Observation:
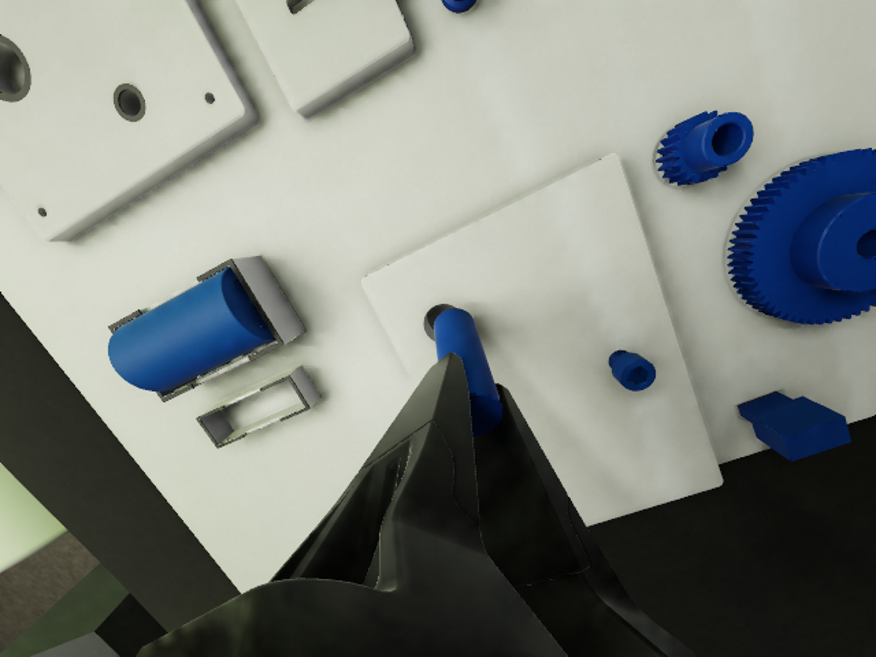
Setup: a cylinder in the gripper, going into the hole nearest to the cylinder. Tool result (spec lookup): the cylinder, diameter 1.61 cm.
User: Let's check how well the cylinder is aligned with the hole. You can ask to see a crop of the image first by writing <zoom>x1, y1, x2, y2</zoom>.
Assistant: <zoom>360, 250, 530, 420</zoom>
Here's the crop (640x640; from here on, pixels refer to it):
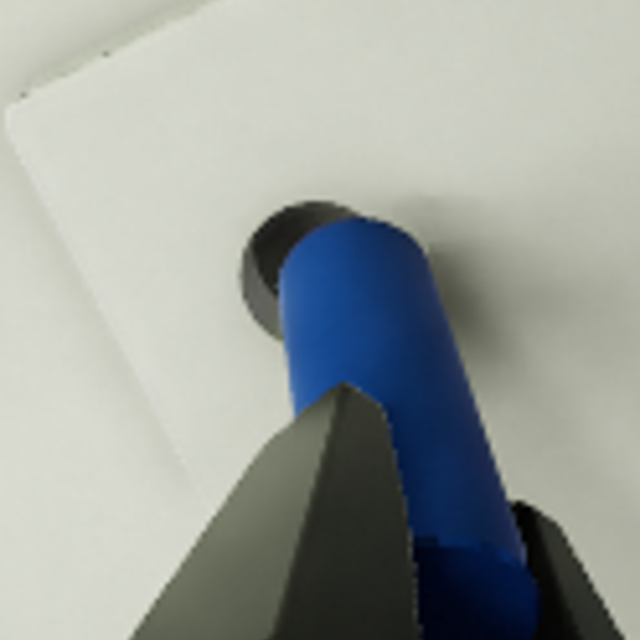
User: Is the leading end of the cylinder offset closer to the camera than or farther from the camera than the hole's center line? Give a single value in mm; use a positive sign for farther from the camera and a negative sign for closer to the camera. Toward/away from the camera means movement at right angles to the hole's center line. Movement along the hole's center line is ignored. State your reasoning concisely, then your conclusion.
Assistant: Leading end at (354, 284), hole at (317, 278)
Gap along the axis ≈ 4.7 mm
Pushed straight in, it lands at (355, 272)
Its miss has a component of 11.1 px closer to the camera
Scale that way ≈ 8.92 px/mm
Offset = 11.1 / 8.92 = 1.2 mm
Answer: -1.2
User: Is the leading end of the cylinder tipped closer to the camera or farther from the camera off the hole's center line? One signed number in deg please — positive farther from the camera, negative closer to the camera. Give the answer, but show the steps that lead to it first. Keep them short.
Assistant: Leading end at (354, 284)
30 mm back along its center line: (393, 460)
If it were straight, that would be at (346, 381)
The difference has a component of 77.3 px farther from the camera
At about 11.27 px/mm, that's 77.3 / 11.27 = 6.9 mm
Its tail end leans asin(6.9 / 30) = 13° that way, so its leading end points closer to the camera
Answer: -13
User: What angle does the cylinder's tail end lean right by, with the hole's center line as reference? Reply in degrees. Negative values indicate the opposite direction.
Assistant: 9
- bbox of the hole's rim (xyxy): [240, 202, 395, 352]
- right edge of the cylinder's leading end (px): (430, 288)
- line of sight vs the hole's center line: 15 degrees
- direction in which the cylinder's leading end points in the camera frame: [-0.07, -0.50, 0.86]
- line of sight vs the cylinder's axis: 31 degrees
